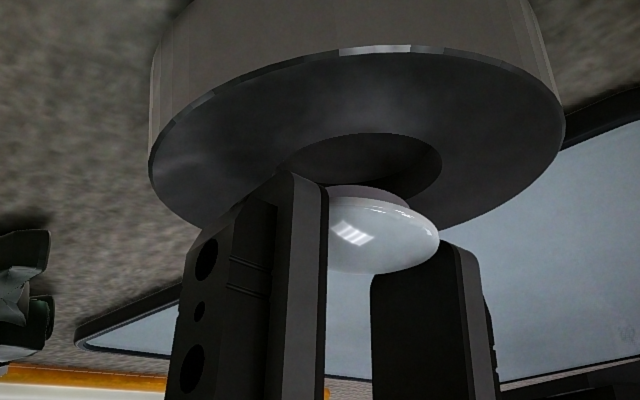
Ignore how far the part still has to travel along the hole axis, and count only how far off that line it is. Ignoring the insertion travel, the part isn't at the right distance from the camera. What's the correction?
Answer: Bring it closer to the camera.
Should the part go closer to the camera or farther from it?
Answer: Closer
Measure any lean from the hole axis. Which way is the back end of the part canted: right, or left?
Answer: It's canted left.
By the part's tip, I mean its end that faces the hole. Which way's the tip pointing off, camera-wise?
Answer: Away from the camera.
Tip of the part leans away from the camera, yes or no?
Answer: Yes
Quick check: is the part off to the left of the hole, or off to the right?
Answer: It's off to the left.
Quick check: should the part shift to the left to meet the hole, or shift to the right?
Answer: It should shift to the right.
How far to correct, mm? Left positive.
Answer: -1 mm
